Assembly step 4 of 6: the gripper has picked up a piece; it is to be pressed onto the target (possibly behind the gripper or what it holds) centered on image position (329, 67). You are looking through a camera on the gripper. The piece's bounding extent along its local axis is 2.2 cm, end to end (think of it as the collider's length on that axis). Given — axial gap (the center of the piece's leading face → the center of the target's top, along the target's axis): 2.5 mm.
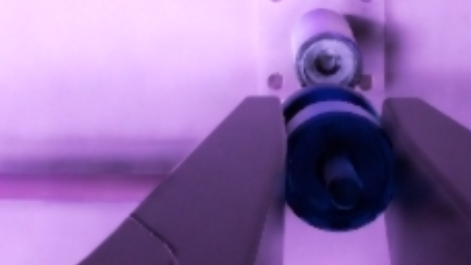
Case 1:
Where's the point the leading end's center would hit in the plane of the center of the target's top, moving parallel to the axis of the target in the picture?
[325, 132]

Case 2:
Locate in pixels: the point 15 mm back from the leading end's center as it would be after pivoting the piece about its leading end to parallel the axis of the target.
[335, 188]

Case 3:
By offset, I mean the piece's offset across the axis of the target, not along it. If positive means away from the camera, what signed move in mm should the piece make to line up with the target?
-8 mm

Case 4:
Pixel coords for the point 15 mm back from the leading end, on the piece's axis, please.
[338, 173]

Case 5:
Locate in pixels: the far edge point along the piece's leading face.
[339, 195]

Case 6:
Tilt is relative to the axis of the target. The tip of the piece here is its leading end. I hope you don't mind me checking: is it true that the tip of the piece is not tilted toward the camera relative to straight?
Yes

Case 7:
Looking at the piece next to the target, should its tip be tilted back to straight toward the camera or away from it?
Its tip should be tilted back toward the camera.

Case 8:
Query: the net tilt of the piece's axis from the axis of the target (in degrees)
6.4
